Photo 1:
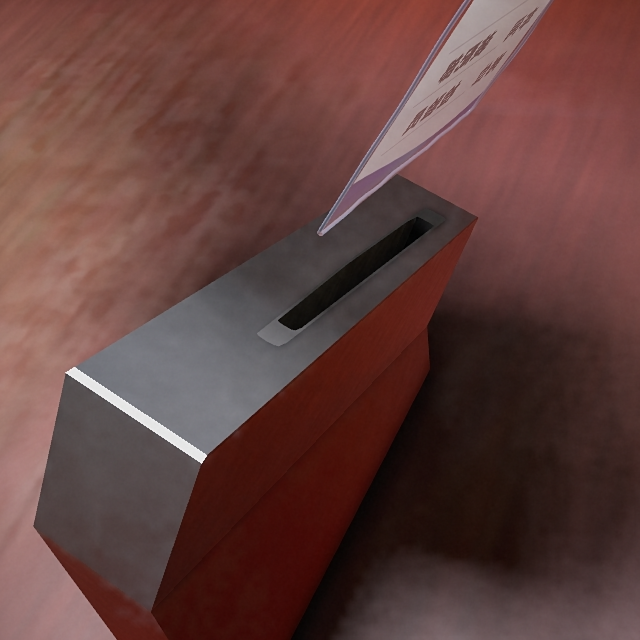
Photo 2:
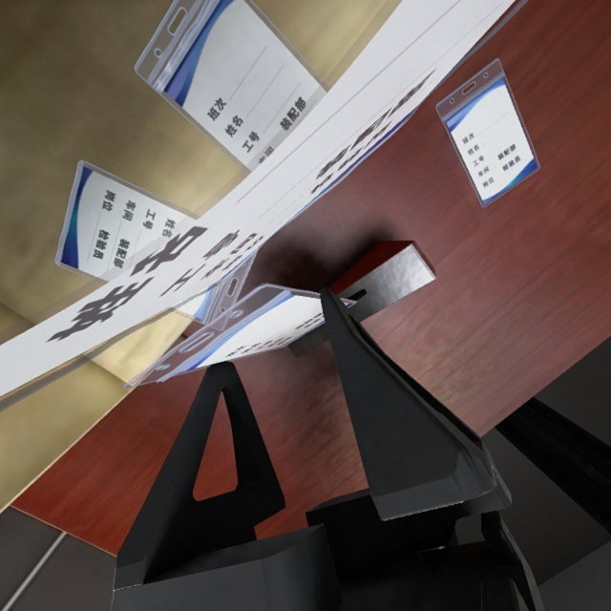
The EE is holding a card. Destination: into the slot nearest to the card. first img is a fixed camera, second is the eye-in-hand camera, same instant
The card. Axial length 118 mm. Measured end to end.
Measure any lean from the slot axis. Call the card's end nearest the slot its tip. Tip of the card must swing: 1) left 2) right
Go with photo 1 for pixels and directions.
2
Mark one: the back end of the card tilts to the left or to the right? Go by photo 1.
right
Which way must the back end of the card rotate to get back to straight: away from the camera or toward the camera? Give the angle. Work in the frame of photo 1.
Away from the camera, 15°
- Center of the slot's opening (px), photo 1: (364, 265)
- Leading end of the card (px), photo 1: (400, 168)
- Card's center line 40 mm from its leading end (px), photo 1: (499, 27)
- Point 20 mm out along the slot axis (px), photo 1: (394, 192)
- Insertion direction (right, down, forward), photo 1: [-0.31, 0.78, 0.54]
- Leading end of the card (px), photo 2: (317, 325)
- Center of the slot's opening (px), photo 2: (329, 314)
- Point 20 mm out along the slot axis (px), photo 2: (320, 322)
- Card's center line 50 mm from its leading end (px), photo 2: (285, 330)
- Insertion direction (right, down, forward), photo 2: [0.43, -0.29, 0.85]
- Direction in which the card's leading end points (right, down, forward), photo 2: [0.41, 0.03, 0.91]
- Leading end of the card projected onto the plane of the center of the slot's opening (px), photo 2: (329, 314)
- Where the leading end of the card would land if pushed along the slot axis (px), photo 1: (361, 264)
